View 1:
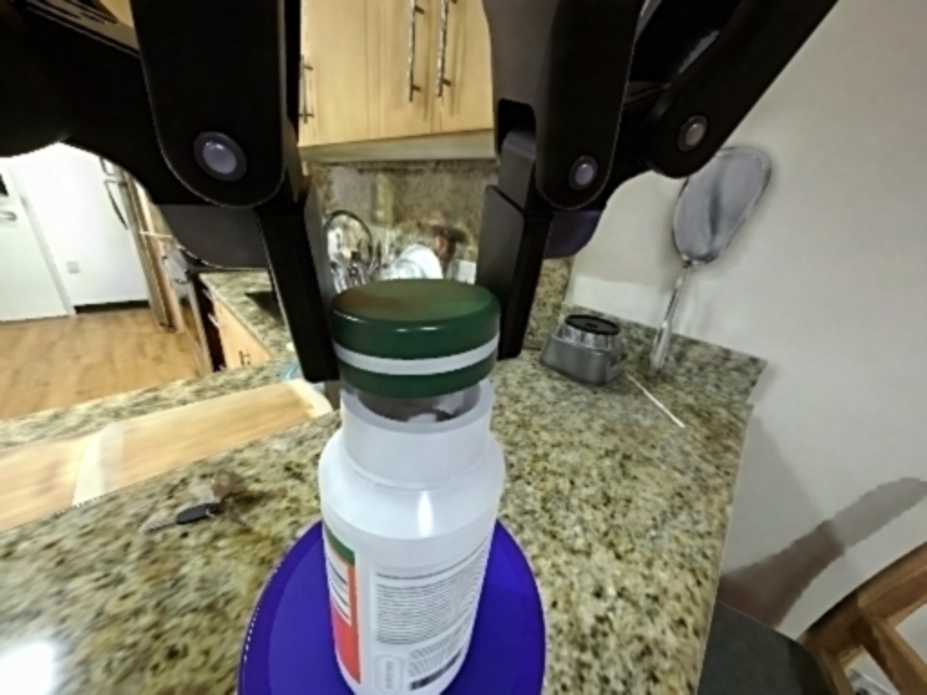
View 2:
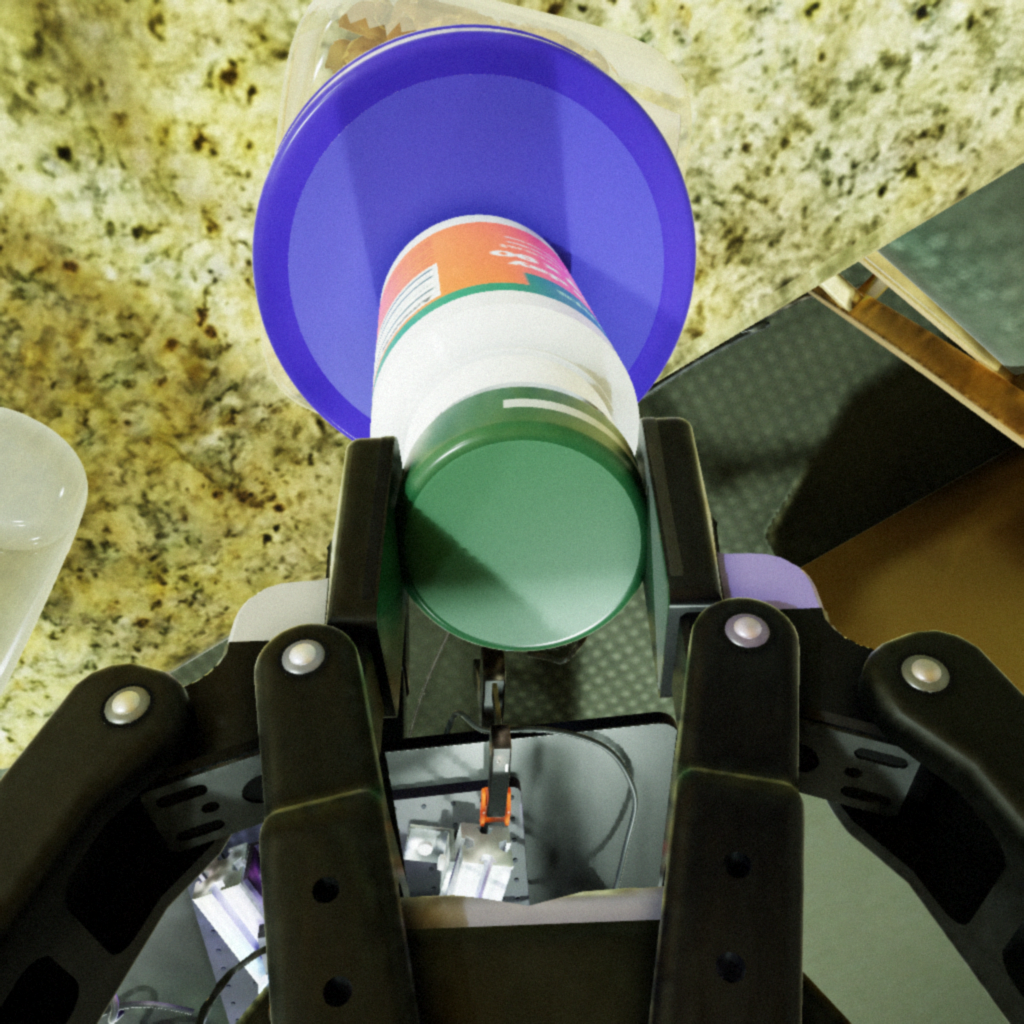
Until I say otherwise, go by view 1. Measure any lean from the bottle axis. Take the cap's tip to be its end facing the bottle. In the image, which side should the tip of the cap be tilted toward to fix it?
Left
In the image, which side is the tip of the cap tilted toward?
Right
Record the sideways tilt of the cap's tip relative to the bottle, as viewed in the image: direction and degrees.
Right, 5°
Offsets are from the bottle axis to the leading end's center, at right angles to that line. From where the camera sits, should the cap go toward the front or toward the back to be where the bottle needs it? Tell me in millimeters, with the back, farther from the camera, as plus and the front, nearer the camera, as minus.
-1.7 mm
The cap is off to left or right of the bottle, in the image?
Left
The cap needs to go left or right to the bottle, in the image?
Right
